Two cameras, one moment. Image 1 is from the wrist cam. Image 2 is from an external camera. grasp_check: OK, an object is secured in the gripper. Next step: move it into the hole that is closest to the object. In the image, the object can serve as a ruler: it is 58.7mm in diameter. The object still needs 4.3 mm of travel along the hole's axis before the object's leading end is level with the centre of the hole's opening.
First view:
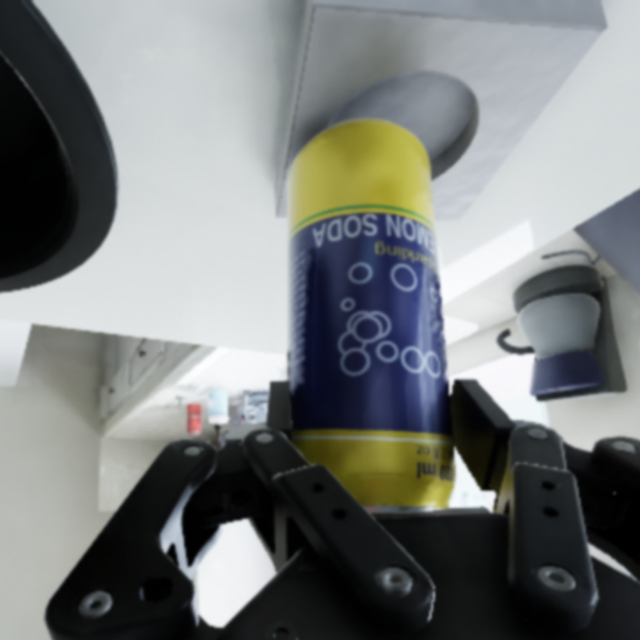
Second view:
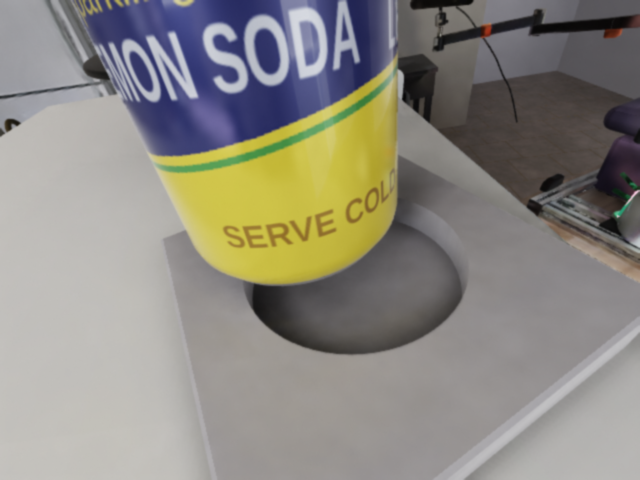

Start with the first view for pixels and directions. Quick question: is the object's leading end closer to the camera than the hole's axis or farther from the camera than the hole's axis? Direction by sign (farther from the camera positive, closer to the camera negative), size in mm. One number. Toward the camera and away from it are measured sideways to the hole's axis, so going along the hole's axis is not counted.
2.3

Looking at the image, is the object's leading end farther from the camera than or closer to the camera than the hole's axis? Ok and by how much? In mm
Farther, 2.3 mm

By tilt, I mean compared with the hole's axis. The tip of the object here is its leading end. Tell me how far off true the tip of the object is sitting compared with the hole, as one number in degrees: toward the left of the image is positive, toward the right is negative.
-3°

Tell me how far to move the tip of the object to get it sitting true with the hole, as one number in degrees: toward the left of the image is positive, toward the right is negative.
3°

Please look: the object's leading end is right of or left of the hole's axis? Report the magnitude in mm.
Left, 17.2 mm

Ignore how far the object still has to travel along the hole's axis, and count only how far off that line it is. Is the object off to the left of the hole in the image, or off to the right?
It's off to the left.

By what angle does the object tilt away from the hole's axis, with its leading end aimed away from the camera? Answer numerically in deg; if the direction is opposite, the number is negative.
2

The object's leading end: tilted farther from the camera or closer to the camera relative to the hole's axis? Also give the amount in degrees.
Farther, 2 degrees

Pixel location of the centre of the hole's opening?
(396, 143)

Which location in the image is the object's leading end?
(356, 167)

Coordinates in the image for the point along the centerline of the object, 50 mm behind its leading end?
(360, 273)

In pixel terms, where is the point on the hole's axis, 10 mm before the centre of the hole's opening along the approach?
(399, 164)

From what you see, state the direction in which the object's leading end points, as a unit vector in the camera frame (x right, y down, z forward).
[0.01, -0.97, 0.24]

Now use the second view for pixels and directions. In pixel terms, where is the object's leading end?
(298, 227)

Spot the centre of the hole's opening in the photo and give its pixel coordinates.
(350, 253)

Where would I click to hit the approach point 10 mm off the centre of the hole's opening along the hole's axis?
(348, 226)

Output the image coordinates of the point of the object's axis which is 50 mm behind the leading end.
(254, 35)

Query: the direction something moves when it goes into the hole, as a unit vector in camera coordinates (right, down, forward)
[0.12, 0.75, 0.65]

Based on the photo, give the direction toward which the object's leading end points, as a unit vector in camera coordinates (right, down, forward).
[0.15, 0.78, 0.60]

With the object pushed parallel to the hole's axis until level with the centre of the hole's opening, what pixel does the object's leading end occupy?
(300, 237)

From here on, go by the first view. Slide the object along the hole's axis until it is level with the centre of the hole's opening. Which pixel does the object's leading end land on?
(355, 158)
